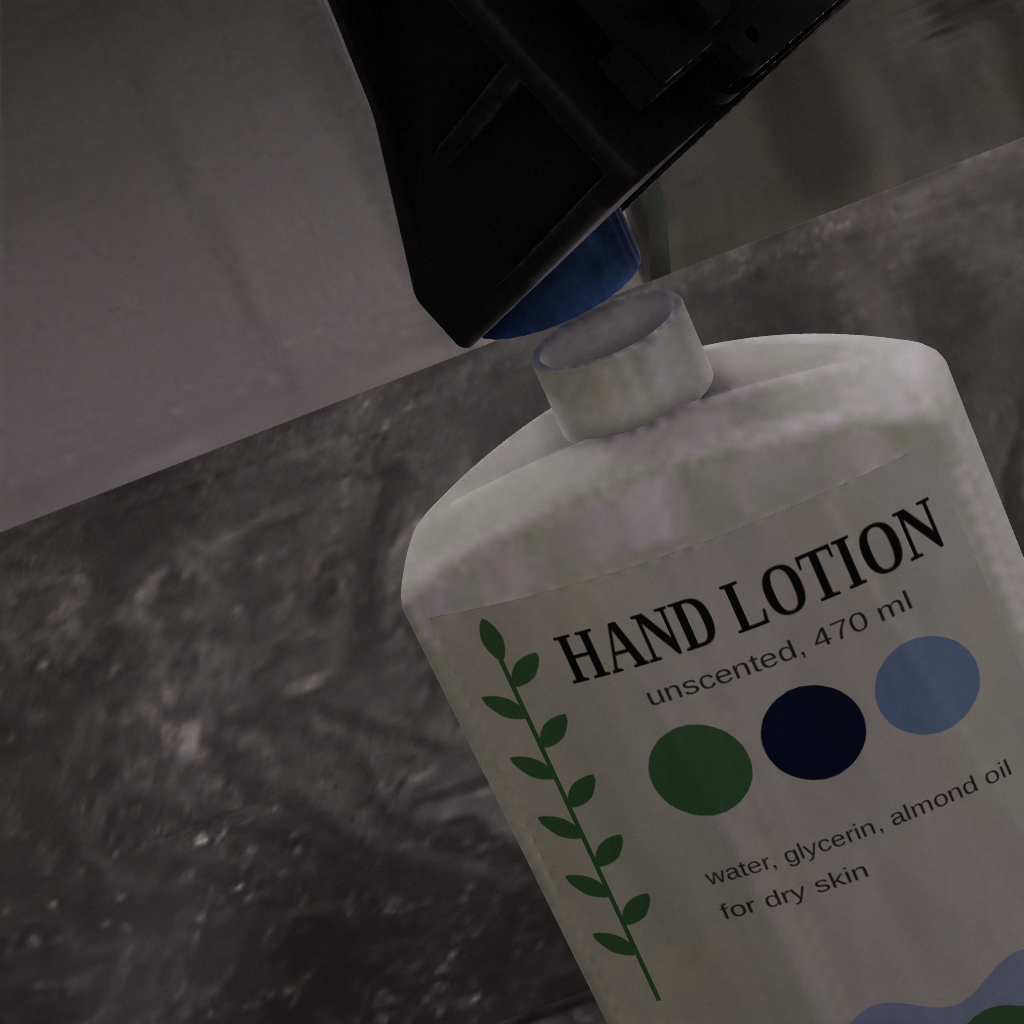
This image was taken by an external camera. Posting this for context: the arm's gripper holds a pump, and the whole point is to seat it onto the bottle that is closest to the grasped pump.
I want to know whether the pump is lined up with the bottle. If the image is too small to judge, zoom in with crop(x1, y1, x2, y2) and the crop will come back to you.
crop(430, 180, 750, 500)
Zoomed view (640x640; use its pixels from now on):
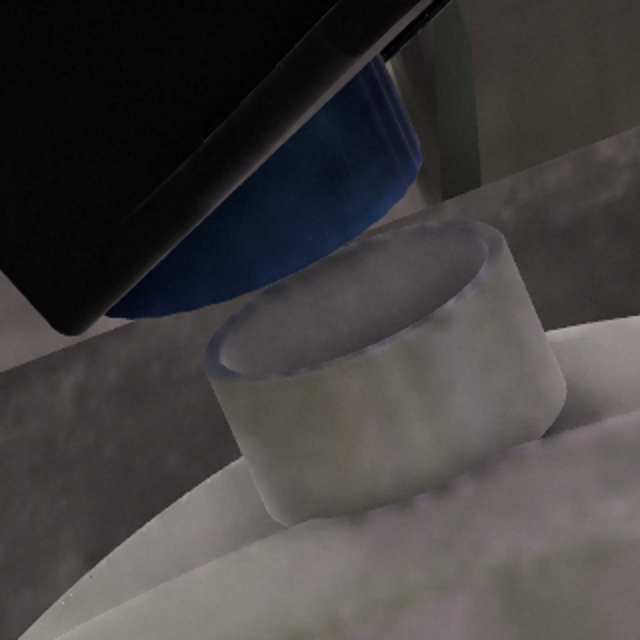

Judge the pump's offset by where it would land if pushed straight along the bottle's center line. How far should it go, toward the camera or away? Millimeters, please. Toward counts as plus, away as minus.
+4 mm

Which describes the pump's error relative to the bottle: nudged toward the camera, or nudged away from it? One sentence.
It's nudged away from the camera.

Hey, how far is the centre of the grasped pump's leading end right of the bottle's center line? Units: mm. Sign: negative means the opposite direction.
-5

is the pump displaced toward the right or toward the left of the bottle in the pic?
toward the left

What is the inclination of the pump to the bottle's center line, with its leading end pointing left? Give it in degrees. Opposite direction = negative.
0
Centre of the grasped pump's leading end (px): (253, 229)
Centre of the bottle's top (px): (352, 299)
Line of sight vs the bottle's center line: 71°
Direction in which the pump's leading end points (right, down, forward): [0.39, 0.85, 0.36]
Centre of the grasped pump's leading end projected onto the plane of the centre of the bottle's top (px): (288, 309)
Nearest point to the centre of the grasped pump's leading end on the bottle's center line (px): (317, 218)
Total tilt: 0°
